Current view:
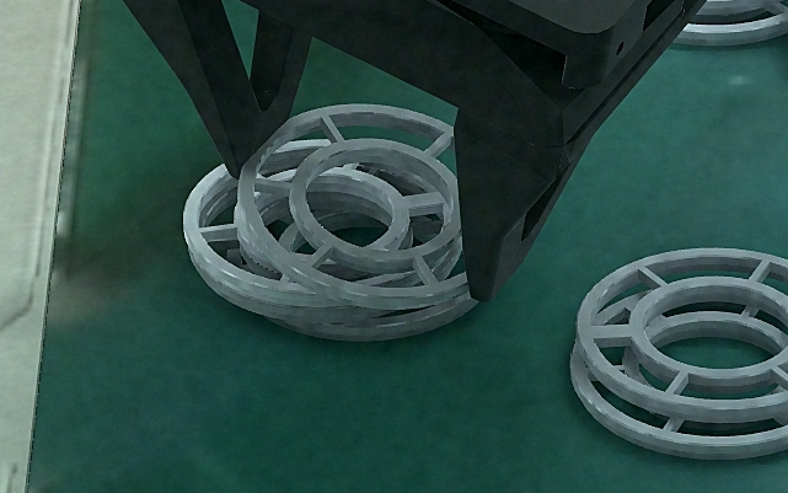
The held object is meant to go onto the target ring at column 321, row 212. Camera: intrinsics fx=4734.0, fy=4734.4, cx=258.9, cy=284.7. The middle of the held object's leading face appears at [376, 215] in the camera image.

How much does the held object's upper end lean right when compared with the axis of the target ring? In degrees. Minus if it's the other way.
8
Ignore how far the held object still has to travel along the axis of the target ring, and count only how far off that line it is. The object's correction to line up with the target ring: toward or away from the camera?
Away
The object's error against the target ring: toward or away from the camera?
Toward
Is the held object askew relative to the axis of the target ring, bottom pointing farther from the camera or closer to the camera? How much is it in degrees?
10° farther
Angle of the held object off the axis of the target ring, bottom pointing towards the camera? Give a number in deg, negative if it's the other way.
-10
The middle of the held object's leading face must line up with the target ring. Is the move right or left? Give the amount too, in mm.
10 mm left
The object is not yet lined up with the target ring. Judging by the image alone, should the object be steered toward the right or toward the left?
Toward the left
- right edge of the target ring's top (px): [460, 209]
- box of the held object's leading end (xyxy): [241, 123, 509, 310]
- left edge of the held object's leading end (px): [241, 204]
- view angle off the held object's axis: 47°
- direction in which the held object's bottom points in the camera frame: [-0.11, 0.71, 0.69]
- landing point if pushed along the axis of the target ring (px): [376, 249]
